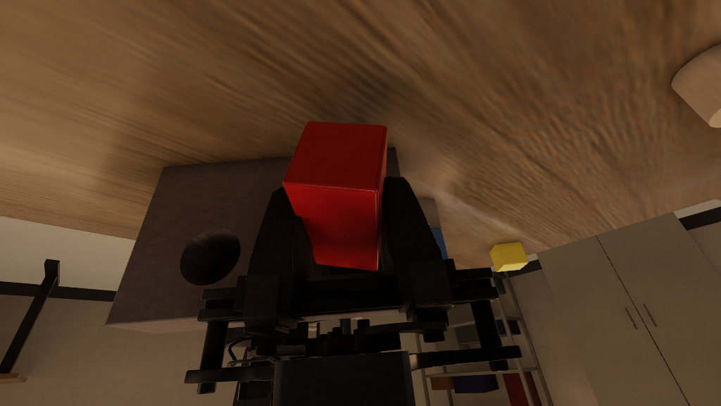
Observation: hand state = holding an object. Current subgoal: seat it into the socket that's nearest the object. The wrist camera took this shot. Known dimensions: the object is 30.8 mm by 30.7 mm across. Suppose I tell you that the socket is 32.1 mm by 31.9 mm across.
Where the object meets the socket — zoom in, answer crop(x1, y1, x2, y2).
crop(270, 130, 460, 320)
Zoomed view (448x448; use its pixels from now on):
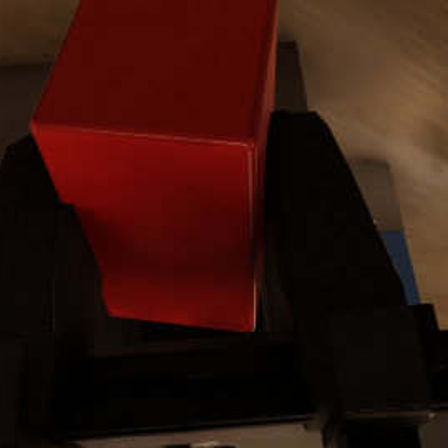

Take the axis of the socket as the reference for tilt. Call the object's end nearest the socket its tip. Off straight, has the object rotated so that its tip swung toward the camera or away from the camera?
Toward the camera

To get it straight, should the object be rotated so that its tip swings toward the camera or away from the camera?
Away from the camera

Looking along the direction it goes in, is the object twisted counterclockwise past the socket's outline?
No.

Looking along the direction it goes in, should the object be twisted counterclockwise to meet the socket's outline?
Yes.

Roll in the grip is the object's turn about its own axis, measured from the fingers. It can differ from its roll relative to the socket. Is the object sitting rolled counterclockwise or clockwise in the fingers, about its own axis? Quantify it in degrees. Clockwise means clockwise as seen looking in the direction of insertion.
clockwise, 12°
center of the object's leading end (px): x=192, y=259
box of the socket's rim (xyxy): [122, 200, 271, 344]
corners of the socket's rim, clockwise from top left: x=122, y=211, x=256, y=200, x=271, y=332, x=122, y=344
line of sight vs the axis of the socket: 23°
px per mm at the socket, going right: 4.5
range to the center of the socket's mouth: 15.0 cm
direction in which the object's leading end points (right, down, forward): [0.05, 0.59, 0.81]
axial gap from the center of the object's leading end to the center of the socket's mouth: 6 mm
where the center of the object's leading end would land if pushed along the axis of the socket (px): x=194, y=270
